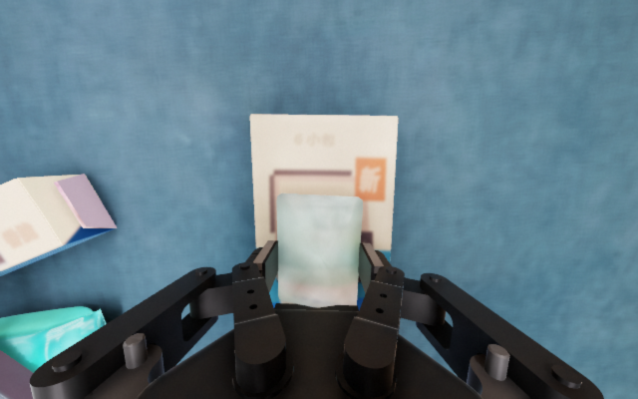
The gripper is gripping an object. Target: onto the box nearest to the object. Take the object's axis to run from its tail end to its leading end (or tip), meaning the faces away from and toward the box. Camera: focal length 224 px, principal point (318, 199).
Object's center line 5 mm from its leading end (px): (318, 258)

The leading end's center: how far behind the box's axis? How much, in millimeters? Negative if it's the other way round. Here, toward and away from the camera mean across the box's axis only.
-12.7
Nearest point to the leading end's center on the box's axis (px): (323, 272)

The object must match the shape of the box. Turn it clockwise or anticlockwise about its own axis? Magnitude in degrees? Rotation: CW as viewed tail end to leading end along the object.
Anticlockwise, 1.4°
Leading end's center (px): (318, 255)
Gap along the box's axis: 3.7 mm
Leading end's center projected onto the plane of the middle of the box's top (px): (318, 253)
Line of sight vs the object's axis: 23.4°
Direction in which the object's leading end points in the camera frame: [0.00, -0.16, 0.99]
